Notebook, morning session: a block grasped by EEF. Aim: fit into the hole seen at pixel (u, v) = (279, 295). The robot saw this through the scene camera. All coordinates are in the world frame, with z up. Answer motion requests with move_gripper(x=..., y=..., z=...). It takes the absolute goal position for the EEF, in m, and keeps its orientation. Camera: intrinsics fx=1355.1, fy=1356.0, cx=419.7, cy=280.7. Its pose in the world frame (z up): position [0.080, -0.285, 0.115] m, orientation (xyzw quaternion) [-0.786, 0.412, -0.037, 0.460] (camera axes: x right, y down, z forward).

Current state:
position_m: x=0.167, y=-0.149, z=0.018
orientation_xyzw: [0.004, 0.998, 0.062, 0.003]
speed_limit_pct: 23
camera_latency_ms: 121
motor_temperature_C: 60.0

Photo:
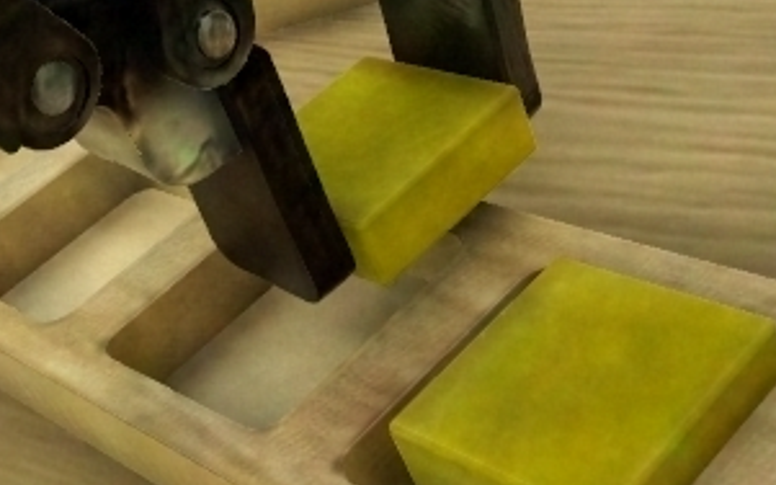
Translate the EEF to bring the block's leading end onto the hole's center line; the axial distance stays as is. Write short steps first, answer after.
Now at x=0.167, y=-0.149, z=0.018
Move by x=-0.021, y=0.003, z=0.000
x: 0.167 - 0.021 = 0.146
y: -0.149 + 0.003 = -0.146
z: 0.018 + 0.000 = 0.018
Answer: move_gripper(x=0.146, y=-0.146, z=0.018)
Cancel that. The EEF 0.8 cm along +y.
move_gripper(x=0.167, y=-0.141, z=0.018)
